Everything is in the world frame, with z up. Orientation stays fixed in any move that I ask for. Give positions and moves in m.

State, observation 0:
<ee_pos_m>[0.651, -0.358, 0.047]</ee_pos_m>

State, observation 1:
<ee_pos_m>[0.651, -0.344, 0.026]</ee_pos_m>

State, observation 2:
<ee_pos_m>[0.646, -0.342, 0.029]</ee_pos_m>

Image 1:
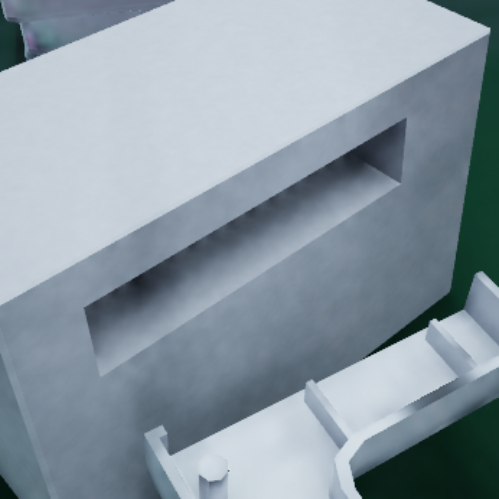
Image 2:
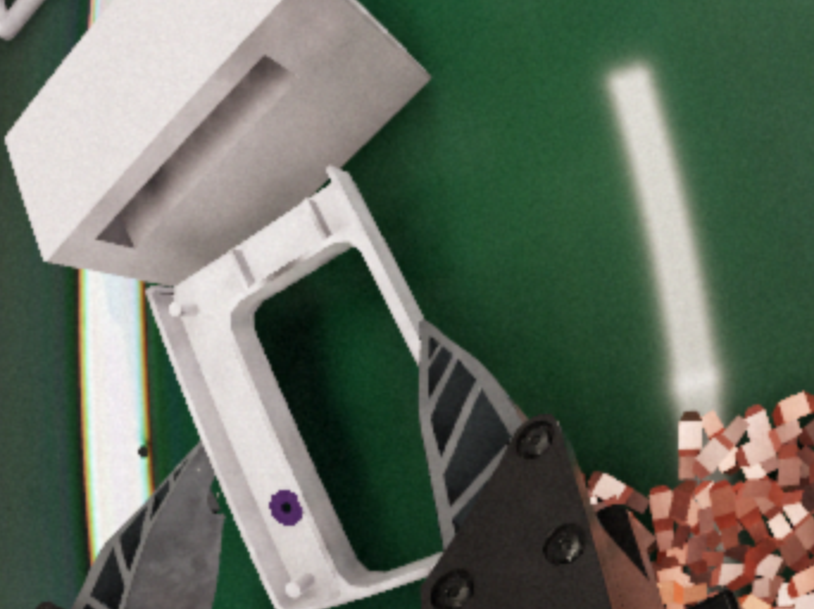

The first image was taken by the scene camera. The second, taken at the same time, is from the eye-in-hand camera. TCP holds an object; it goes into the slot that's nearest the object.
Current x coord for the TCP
0.646 m
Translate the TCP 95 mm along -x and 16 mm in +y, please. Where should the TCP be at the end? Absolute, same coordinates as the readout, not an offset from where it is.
[0.551, -0.326, 0.029]
